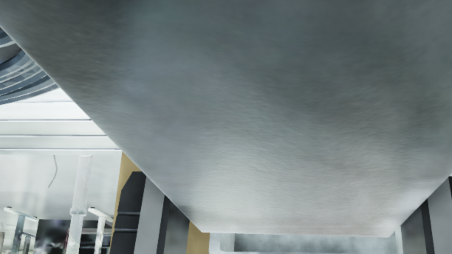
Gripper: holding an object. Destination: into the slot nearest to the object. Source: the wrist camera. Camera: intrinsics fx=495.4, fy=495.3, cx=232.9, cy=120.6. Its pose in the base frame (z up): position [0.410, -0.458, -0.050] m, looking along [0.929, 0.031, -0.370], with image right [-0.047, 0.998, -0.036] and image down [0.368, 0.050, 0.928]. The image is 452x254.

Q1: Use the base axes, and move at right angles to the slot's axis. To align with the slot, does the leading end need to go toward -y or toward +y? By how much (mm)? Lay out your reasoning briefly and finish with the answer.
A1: Move to the right ≈ 2.9 mm, along [-0.26, 0.96, -0.04]
Move toward the bottom of the picture ≈ 2.0 mm, along [-0.01, 0.04, 1.00]
y: 2.9 × 0.96 + 2.0 × 0.04 = 2.9 mm
Answer: +y, 2.9 mm

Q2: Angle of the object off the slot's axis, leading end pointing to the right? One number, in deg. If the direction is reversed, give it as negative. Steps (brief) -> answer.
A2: Leading end at (293, 203)
50 mm back along its center line: (283, 145)
If it were straight, that would be at (267, 150)
The difference has a component of 15.8 px to the right
At about 4.86 px/mm, that's 15.8 / 4.86 = 3.3 mm
Its rear end leans asin(3.3 / 50) = 4° that way, so its leading end points to the left
Answer: -4

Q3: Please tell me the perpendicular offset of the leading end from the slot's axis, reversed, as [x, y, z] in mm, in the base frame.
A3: [-0.8, 2.9, 1.9]

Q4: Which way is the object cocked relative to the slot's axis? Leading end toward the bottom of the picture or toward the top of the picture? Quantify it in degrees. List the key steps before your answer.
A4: Leading end at (293, 203)
50 mm back along its center line: (283, 145)
If it were straight, that would be at (267, 150)
The difference has a component of 3.6 px toward the top of the picture
At about 4.62 px/mm, that's 3.6 / 4.62 = 0.8 mm
Its rear end leans asin(0.8 / 50) = 1° that way, so its leading end points toward the bottom of the picture
Answer: down, 1 degree

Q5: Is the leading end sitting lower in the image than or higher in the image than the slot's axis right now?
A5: higher

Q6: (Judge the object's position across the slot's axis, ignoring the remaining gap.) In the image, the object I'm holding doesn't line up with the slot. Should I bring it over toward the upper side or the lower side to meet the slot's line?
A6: lower

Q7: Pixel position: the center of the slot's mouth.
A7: (307, 219)

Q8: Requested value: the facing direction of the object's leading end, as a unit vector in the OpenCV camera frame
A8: [0.15, 0.39, 0.91]

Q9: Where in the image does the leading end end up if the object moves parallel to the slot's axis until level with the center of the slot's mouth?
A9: (298, 213)

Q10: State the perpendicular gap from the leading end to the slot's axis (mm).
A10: 3.6 mm
